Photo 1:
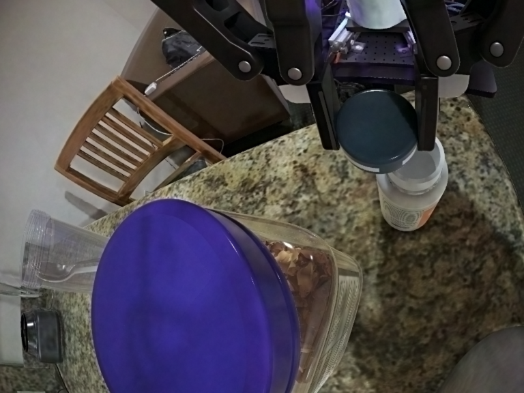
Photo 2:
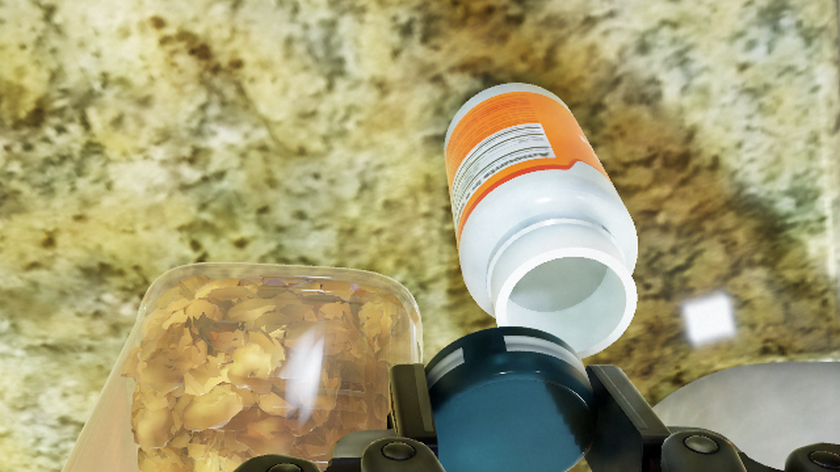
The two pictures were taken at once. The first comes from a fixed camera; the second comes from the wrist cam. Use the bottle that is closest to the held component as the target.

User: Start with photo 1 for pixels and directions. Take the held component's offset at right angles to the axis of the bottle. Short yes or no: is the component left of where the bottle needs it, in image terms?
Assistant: Yes
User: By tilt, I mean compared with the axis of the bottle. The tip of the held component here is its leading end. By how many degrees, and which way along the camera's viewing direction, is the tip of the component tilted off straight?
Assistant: 3.6° away from the camera
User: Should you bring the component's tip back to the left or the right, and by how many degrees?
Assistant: The right, 1.5°
